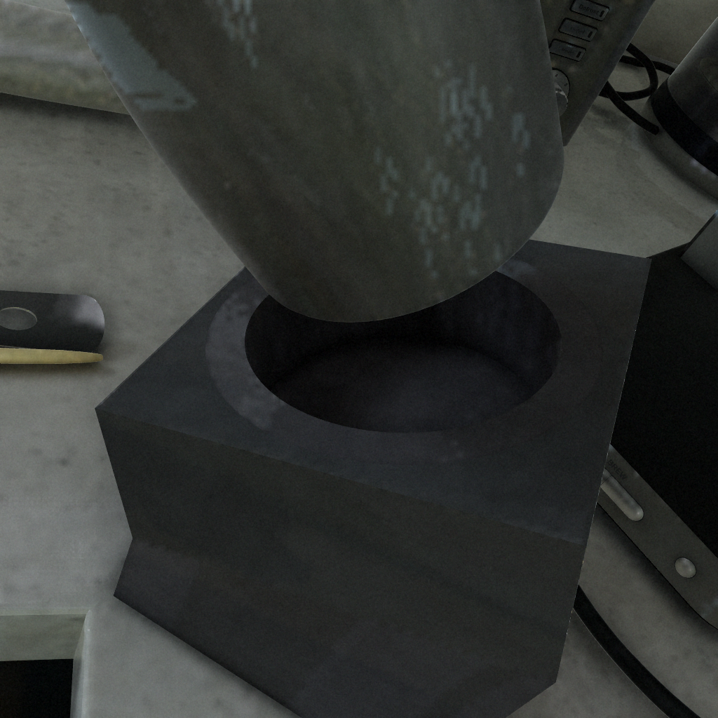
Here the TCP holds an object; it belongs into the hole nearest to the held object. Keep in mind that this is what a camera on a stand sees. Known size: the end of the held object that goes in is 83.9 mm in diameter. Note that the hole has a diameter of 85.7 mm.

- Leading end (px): (402, 205)
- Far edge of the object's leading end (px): (392, 120)
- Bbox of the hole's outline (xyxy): [244, 253, 560, 432]
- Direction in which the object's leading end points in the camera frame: [0.38, 0.61, 0.70]
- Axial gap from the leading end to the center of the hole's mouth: 36.4 mm
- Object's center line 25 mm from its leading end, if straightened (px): (404, 104)
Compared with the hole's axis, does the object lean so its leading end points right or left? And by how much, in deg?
20° right
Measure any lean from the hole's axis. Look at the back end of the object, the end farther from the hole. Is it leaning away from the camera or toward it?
Toward it
